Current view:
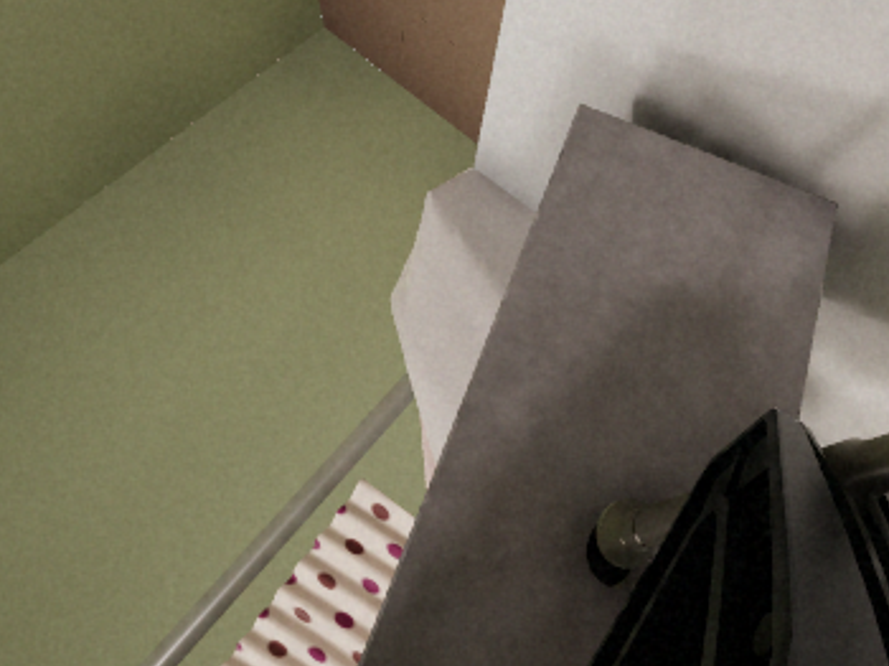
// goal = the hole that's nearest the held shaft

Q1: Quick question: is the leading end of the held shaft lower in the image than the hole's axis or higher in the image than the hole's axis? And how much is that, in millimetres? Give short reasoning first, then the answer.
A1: Leading end at [625, 533], hole at [621, 550]
Gap along the axis ≈ 5.5 mm
Pushed straight in, it lands at [618, 535]
Its miss has a component of 14.3 px toward the top of the picture
Scale that way ≈ 6.5 px/mm
Offset = 14.3 / 6.5 = 2.2 mm
Final answer: Higher, 2.2 mm
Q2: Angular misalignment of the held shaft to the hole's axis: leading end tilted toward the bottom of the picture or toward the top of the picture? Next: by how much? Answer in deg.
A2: Down, 2 degrees
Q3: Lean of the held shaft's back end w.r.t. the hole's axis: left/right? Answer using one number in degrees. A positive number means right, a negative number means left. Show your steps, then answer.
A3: Leading end at [625, 533]
50 mm back along its center line: [809, 484]
If it were straight, that would be at [735, 500]
The difference has a component of 78.1 px right
At about 9.38 px/mm, that's 78.1 / 9.38 = 8.3 mm
Its back end leans asin(8.3 / 50) = 10° that way, so its leading end points left
Final answer: 10
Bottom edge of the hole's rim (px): [620, 589]
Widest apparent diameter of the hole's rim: 76 px
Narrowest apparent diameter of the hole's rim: 69 px
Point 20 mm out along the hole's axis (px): [651, 543]
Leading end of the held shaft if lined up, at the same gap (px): [628, 548]
